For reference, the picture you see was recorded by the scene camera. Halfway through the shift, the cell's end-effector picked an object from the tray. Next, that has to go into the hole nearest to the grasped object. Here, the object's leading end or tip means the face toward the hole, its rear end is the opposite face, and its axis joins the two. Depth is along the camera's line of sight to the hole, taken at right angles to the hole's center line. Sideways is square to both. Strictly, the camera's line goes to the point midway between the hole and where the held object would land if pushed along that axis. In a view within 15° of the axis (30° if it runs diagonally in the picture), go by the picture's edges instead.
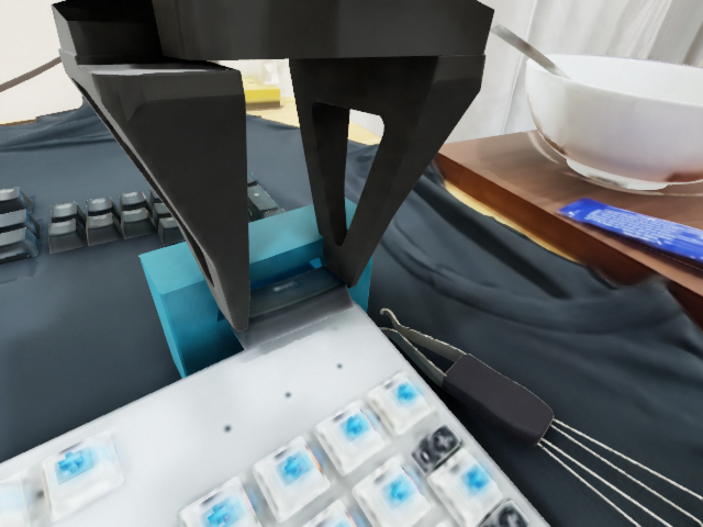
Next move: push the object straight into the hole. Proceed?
Not yet. Twist the object 3 degrees counterclockwise, as seen from its rear end. Move the object 0.0012 m left and 0.0009 m toward the camera. Then slide it straight in.
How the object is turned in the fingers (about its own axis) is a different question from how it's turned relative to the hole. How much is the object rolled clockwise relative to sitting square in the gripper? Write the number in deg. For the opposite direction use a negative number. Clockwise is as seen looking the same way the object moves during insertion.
1
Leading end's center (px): [279, 287]
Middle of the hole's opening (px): [274, 286]
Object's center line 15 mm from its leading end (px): [300, 311]
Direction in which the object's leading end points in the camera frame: [-0.59, -0.49, 0.64]
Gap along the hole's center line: 0.0010 m
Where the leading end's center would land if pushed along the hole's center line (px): [278, 285]
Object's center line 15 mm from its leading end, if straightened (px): [301, 311]
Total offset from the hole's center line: 0.0016 m
